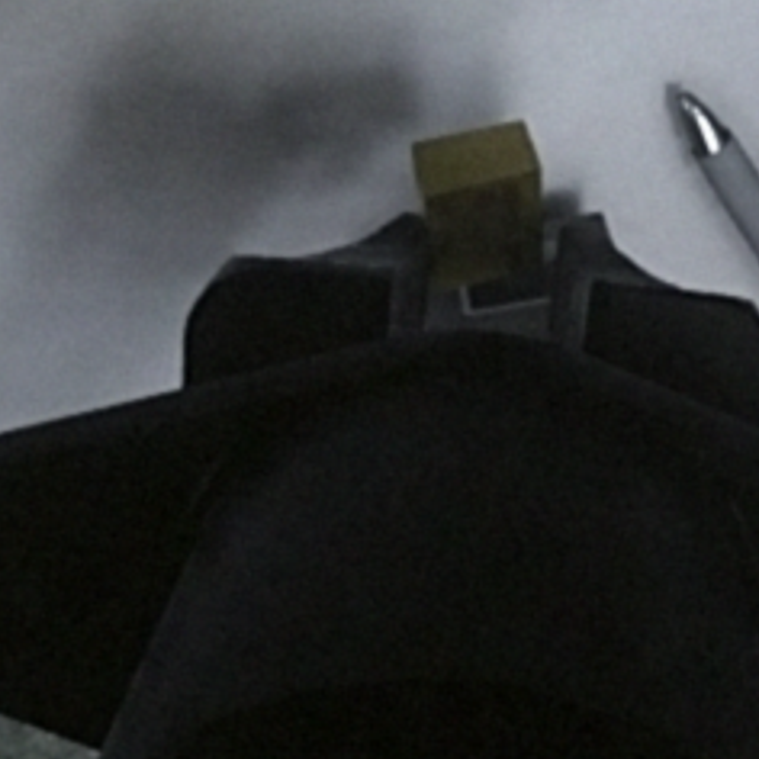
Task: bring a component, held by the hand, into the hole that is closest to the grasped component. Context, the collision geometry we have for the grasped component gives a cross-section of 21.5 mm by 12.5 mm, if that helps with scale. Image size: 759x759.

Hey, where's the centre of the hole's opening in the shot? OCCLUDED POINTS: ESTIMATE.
(519, 275)
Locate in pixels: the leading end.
(483, 256)
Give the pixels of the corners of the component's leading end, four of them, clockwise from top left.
(424, 243), (526, 218), (544, 269), (438, 295)
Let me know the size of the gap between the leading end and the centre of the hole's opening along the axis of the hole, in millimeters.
17.9 mm
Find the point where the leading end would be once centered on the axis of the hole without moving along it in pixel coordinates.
(517, 217)
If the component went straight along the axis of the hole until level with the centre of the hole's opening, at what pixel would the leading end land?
(487, 313)
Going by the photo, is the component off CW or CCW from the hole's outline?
It's off 4° CCW.
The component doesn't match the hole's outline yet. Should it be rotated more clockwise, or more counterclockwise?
It should be rotated more clockwise.
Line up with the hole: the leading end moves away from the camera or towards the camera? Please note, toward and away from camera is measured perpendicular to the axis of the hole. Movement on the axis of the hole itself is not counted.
Away
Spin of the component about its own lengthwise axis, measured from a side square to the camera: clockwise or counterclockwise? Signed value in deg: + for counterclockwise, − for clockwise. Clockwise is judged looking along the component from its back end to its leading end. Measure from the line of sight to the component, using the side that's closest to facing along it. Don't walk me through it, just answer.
11
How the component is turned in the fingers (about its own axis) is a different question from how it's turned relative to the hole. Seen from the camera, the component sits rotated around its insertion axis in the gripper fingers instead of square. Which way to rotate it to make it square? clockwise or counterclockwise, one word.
clockwise
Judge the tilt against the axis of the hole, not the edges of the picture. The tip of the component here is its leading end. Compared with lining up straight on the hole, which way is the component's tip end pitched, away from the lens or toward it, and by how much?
Away from the lens, 9°
